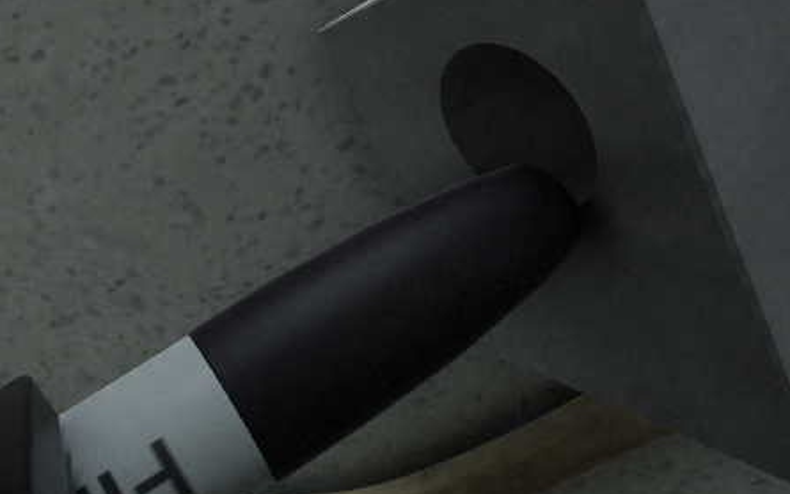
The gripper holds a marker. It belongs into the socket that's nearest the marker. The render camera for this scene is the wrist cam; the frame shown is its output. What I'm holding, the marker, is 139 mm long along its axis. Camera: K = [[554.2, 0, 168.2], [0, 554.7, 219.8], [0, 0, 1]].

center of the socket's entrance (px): [509, 131]
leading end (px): [542, 204]
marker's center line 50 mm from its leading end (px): [240, 399]
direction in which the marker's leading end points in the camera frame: [0.85, -0.51, 0.09]
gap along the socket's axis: 2.3 mm
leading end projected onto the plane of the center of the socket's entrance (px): [555, 196]
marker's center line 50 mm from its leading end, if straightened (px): [243, 404]
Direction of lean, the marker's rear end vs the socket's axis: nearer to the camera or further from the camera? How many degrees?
further, 1°
